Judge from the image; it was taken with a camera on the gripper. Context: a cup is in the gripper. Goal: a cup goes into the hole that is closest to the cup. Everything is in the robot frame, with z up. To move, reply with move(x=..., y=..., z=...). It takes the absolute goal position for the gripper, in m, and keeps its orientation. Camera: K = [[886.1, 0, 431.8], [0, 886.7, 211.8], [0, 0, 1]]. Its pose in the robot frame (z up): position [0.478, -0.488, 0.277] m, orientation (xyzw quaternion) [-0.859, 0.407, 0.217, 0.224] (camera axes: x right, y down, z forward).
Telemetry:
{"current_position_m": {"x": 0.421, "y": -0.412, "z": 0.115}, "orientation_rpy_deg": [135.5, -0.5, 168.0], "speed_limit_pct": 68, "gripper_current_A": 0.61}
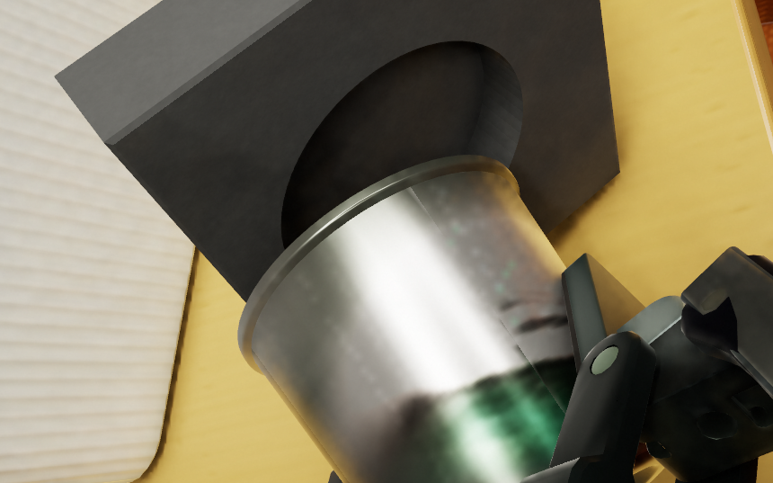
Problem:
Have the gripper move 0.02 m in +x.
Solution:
move(x=0.441, y=-0.412, z=0.115)

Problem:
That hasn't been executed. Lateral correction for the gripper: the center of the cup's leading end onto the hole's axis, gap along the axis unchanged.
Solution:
move(x=0.438, y=-0.412, z=0.103)

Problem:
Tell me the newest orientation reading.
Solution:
[135.5, -0.5, 168.0]
